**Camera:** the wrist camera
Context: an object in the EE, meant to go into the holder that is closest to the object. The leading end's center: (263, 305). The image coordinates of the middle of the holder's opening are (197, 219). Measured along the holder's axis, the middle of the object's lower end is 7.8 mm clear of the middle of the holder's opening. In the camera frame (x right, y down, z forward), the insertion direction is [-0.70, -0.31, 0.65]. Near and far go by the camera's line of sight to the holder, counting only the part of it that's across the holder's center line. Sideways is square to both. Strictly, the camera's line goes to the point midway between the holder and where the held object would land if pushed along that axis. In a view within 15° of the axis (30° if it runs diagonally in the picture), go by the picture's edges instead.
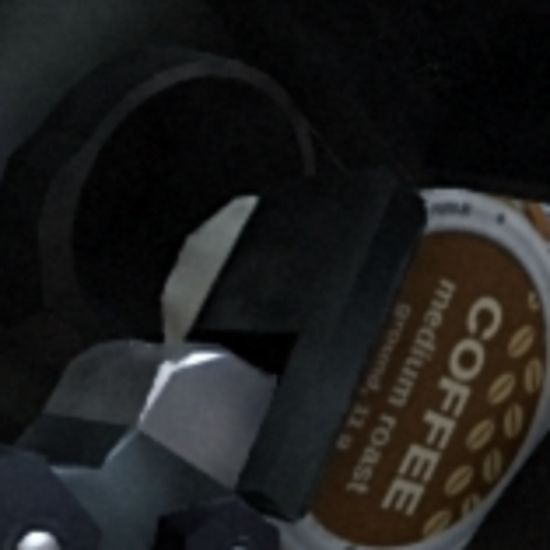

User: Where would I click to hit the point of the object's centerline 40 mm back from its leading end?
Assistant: (407, 384)
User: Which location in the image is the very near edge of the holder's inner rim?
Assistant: (91, 159)
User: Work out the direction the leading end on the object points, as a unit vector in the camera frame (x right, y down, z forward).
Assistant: [-0.53, -0.20, 0.82]
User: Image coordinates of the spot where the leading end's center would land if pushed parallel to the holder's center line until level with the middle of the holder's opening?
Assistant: (233, 288)
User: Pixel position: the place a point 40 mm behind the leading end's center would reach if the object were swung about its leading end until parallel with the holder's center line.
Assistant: (452, 407)
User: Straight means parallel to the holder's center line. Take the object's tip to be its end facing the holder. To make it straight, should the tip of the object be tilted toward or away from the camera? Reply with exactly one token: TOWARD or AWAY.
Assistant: TOWARD
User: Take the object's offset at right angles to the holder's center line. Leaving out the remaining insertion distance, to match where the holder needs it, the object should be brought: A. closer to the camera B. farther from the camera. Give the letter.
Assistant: A
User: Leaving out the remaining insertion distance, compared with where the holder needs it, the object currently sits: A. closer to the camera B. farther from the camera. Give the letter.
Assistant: B
